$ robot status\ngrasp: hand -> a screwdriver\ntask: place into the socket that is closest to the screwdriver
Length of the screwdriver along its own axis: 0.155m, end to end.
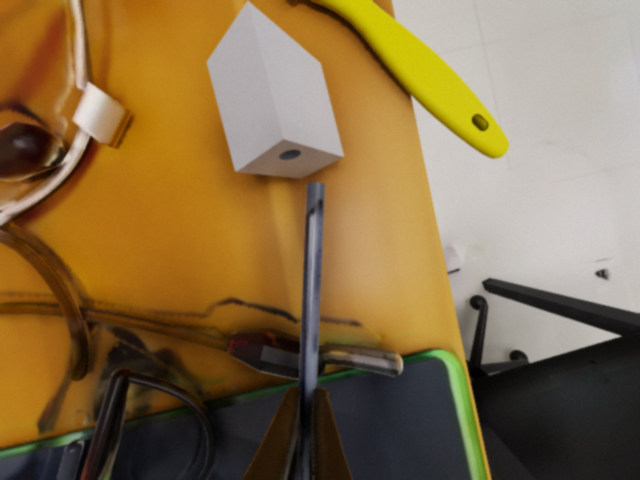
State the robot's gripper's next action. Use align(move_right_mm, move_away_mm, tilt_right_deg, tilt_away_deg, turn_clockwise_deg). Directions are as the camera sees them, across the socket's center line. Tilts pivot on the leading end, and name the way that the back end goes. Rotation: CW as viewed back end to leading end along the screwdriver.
align(-6.7, -0.1, 17, 0, 0)
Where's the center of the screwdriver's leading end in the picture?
(315, 184)
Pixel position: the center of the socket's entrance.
(290, 155)
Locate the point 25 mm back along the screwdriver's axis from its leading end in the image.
(313, 250)
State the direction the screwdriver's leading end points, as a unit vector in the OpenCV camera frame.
[0.04, -1.00, -0.02]
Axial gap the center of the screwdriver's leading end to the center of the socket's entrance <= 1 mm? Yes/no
No
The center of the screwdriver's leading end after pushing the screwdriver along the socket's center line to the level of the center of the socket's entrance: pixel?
(307, 150)
